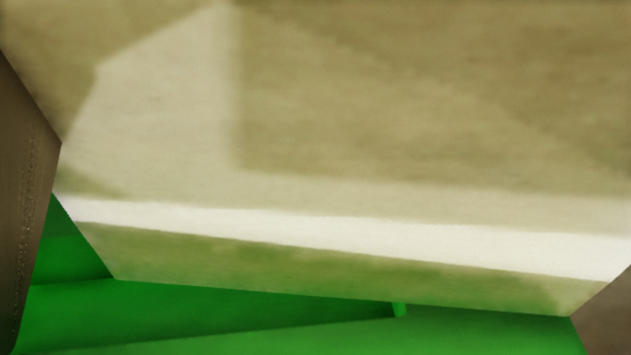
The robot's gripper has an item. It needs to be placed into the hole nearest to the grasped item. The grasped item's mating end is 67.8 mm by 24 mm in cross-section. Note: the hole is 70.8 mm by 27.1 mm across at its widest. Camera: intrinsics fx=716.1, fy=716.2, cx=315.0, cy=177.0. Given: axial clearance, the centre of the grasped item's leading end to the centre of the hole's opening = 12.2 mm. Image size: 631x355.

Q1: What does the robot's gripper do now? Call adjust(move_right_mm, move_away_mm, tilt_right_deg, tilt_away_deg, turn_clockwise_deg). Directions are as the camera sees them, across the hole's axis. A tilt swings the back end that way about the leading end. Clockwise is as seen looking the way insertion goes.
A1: adjust(-26.5, 6.4, 1, 27, -10)
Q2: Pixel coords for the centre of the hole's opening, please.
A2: [186, 276]
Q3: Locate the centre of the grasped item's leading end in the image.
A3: [345, 226]
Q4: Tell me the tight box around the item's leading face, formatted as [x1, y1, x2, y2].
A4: [115, 143, 571, 318]
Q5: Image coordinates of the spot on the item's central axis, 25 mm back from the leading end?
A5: [353, 148]
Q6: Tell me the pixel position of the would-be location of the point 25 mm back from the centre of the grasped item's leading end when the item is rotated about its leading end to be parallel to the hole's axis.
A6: [341, 84]
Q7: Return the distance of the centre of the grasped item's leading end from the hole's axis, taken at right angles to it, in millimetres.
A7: 27.3
